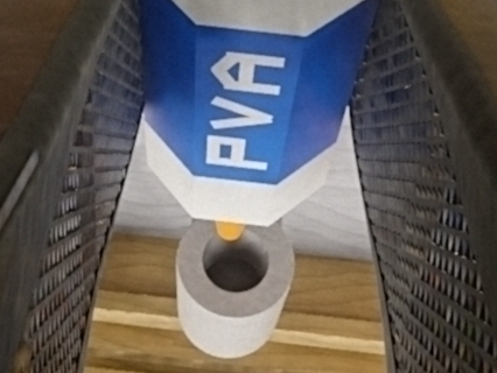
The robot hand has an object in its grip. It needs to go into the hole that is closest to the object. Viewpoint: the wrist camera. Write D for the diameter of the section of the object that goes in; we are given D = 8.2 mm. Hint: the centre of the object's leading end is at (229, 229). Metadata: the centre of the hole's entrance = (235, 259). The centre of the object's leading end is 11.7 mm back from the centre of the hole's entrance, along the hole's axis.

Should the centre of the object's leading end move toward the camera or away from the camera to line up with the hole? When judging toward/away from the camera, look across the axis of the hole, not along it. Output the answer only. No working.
Toward

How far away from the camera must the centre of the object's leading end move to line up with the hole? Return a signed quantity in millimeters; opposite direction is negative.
-1.0

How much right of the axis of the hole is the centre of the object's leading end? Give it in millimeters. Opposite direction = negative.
-1.7

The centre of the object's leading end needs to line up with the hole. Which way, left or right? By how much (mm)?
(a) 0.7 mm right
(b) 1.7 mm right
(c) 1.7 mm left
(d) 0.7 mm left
b

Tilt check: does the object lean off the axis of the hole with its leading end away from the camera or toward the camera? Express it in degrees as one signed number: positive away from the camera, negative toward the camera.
-4
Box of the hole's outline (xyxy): [202, 227, 269, 292]
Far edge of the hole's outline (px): (240, 228)
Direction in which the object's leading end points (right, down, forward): [-0.05, 0.58, 0.81]
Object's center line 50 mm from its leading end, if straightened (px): (250, 67)
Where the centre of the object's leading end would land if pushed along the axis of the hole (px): (226, 252)
